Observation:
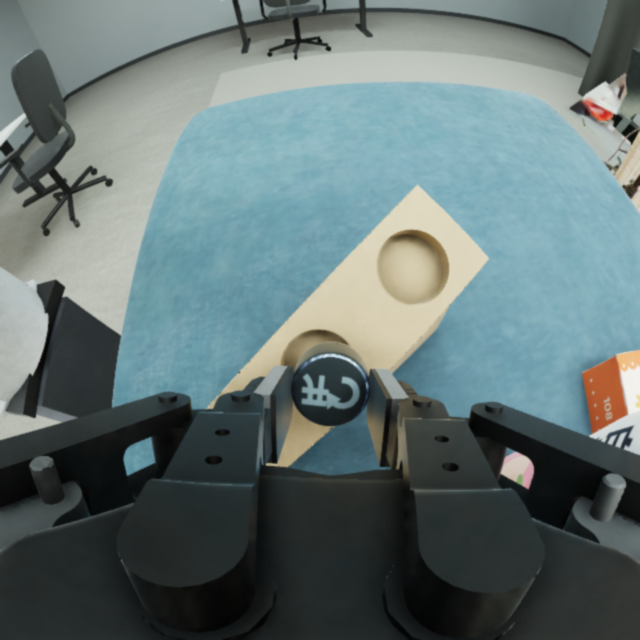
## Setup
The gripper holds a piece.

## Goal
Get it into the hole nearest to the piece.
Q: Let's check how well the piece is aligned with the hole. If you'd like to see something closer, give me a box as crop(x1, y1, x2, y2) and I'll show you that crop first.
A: crop(250, 290, 410, 450)
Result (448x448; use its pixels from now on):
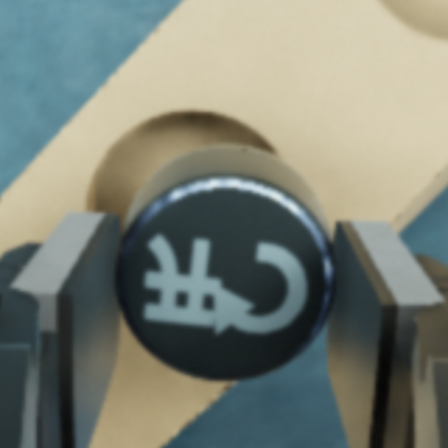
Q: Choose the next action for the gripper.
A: Tilt the piece's rear end 2.9° up in the image, pivoting on its leading end. Move the piece 5.7 mm left. Then slide it straight in.
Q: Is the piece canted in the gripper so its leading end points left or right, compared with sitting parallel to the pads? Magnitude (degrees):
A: 0.0°
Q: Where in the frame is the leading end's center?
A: (226, 243)
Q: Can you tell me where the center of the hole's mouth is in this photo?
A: (191, 217)
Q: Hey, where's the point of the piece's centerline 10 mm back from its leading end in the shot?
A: (226, 264)
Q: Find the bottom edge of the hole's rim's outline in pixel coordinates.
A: (192, 319)
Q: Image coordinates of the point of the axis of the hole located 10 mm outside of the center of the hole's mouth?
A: (190, 230)
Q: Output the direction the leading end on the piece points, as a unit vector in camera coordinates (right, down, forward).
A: [0.04, -0.11, 0.99]
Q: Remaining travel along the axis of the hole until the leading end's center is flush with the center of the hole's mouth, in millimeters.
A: Unclear from nearly end-on: probably 8 to 24 mm. A side view would settle it.
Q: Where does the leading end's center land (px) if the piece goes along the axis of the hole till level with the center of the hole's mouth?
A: (225, 218)
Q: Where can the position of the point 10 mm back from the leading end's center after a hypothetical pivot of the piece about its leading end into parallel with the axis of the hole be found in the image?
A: (226, 260)
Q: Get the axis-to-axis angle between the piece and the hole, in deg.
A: 3.0
